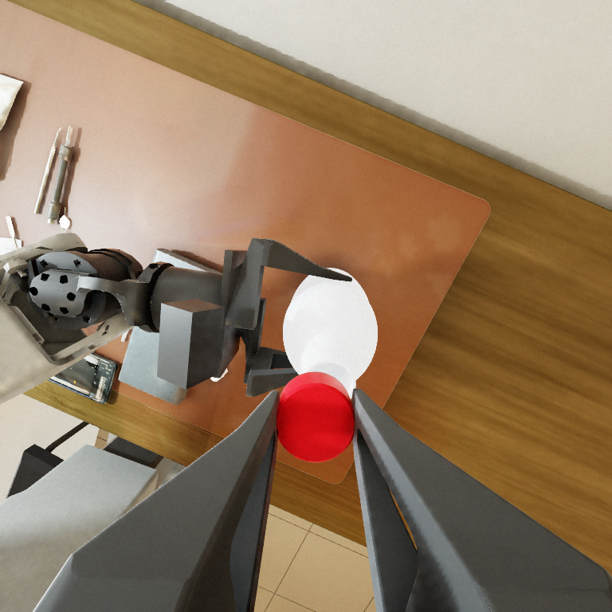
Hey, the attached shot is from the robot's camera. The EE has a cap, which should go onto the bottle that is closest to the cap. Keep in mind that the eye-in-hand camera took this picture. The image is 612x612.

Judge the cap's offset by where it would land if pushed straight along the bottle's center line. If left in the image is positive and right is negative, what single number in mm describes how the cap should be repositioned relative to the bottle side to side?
-6.2 mm
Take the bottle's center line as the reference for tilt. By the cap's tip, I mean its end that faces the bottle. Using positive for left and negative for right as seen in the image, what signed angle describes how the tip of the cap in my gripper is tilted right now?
3.9°
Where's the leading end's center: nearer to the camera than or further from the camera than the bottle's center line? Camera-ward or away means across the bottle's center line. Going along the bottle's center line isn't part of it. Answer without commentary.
Further
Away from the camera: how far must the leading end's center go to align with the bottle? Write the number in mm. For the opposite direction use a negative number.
-3.9
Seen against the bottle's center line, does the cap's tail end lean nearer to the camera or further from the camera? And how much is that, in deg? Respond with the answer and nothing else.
8.0° nearer
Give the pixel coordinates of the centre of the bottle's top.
(329, 384)
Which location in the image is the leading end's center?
(314, 407)
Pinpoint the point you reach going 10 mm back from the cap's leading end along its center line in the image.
(315, 417)
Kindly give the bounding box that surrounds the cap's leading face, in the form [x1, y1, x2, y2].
[278, 371, 351, 442]
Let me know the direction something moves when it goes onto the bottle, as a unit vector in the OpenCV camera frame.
[0.08, -0.18, 0.98]
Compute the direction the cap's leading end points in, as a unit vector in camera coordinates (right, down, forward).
[0.01, -0.05, 1.00]
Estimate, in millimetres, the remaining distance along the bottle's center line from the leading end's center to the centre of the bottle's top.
13.9 mm
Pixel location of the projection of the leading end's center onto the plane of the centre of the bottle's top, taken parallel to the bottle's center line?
(316, 391)
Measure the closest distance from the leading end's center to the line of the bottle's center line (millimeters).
7.3
